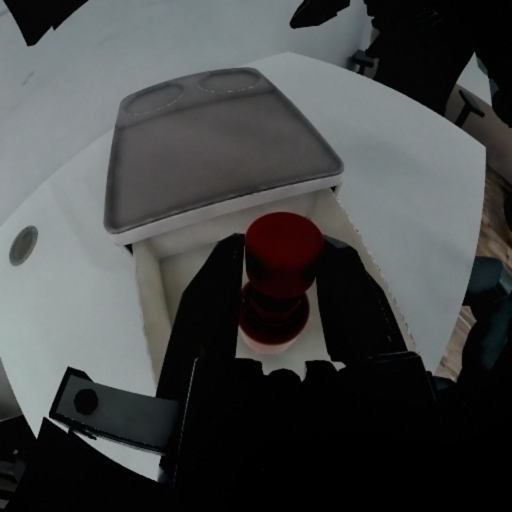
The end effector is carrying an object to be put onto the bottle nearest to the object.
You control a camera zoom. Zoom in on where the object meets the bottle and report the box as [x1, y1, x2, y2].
[230, 220, 350, 340]
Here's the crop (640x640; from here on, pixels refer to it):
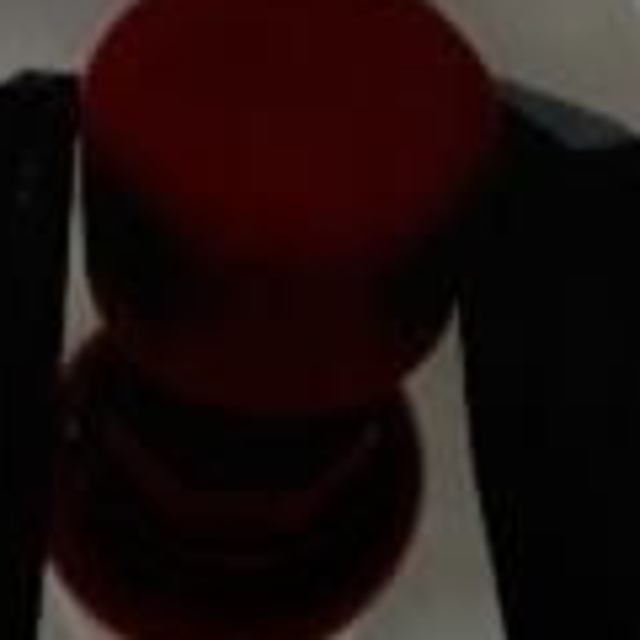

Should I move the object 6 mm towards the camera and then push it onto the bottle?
Not yet. Tilt the object's top 12.5° towards the camera, pivoting on its leading end. Then make that move, and guide it straight on.
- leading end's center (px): (273, 257)
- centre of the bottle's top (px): (249, 351)
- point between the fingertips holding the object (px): (275, 96)
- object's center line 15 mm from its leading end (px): (290, 131)
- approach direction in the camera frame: [0.01, 0.47, 0.88]
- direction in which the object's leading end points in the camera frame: [-0.01, 0.65, 0.76]
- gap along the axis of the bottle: 6 mm
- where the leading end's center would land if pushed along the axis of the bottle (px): (267, 286)
